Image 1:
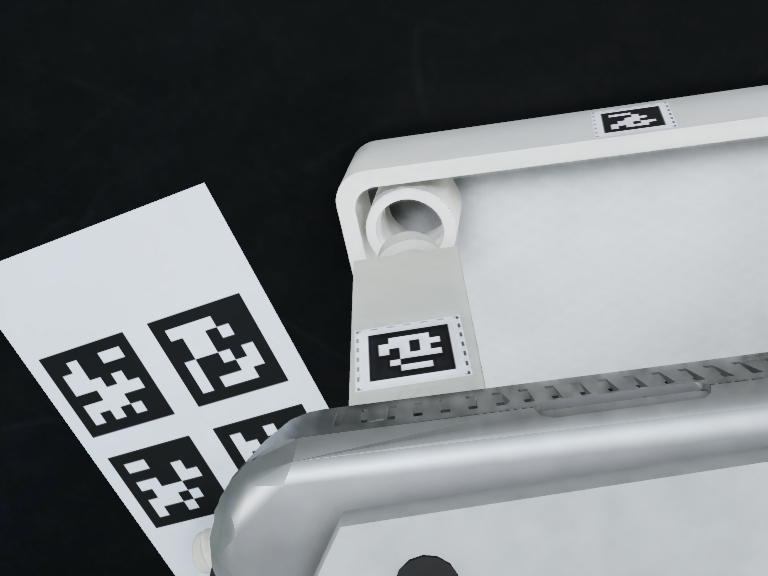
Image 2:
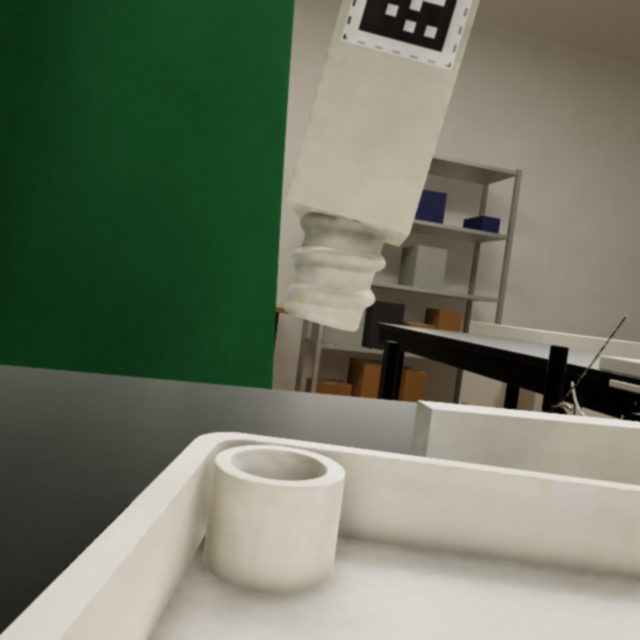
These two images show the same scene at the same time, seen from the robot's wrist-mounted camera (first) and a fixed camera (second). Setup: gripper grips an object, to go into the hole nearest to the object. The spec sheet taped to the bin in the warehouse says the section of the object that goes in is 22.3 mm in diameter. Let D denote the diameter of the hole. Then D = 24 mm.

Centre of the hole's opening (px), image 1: (409, 230)
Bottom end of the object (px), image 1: (409, 258)
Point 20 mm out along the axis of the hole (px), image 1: (402, 256)
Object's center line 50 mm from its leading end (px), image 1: (416, 342)
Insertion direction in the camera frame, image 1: [0.14, -0.49, 0.86]
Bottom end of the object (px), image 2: (319, 321)
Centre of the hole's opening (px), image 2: (279, 463)
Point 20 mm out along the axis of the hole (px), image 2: (288, 384)
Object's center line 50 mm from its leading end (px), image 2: (374, 134)
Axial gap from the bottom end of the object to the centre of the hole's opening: 36 mm
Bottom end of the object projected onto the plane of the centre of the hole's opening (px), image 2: (302, 458)
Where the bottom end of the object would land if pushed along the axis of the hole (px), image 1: (421, 211)
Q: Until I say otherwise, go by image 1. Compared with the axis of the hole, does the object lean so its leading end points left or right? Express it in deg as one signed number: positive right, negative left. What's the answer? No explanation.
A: -9
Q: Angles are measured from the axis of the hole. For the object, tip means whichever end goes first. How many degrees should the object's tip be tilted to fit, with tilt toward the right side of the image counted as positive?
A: 9°
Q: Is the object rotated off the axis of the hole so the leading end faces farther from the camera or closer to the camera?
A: Farther
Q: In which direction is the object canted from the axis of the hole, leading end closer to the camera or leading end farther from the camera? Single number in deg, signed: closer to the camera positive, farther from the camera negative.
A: -3
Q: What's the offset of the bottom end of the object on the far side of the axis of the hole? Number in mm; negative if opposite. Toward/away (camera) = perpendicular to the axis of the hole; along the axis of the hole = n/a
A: -9
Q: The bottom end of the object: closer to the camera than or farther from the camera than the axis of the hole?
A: Closer
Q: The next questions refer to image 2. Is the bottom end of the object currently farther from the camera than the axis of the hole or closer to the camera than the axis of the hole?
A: Farther
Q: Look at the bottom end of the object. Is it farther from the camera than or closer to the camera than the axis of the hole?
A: Farther
